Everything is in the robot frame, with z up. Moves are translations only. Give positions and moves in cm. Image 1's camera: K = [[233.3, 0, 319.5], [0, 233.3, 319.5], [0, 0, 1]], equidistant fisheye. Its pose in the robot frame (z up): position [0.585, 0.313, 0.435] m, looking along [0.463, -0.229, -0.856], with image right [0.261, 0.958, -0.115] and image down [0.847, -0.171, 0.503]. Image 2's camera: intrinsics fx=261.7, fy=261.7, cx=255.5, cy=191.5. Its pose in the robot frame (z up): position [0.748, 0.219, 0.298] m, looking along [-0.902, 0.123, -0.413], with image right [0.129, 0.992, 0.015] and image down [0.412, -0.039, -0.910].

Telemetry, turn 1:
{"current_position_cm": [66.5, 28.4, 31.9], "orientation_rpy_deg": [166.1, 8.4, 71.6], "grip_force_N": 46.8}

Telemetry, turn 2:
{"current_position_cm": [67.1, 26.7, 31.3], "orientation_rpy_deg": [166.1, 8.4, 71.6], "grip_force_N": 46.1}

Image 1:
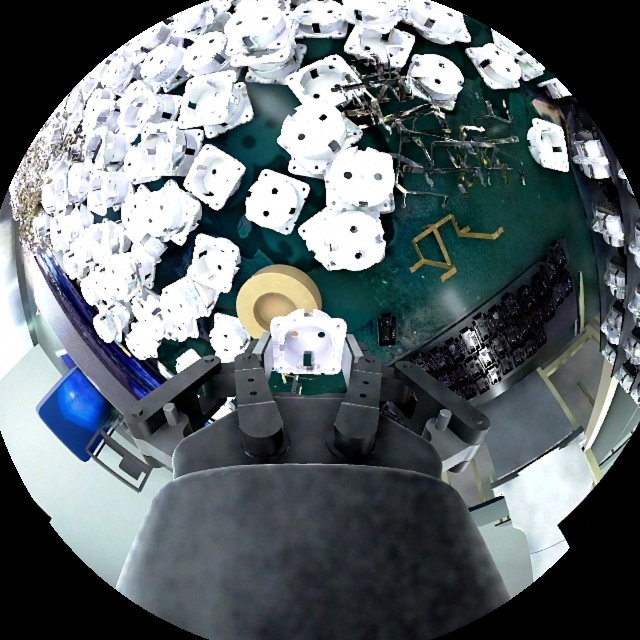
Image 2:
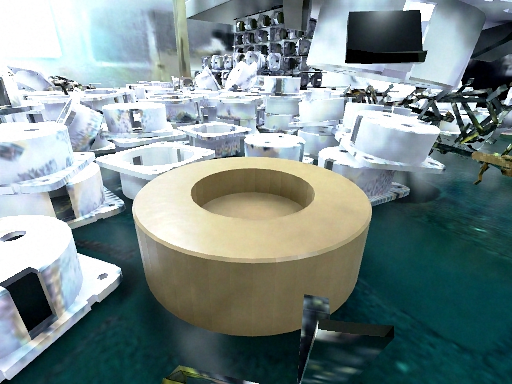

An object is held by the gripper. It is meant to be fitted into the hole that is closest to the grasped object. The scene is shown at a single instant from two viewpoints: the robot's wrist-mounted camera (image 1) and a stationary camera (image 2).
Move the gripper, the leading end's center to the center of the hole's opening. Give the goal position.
[66.8, 23.1, 27.7]
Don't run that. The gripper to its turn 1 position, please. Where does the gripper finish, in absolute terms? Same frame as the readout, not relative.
[66.5, 28.4, 31.9]
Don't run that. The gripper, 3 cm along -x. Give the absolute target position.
[64.1, 26.7, 31.3]
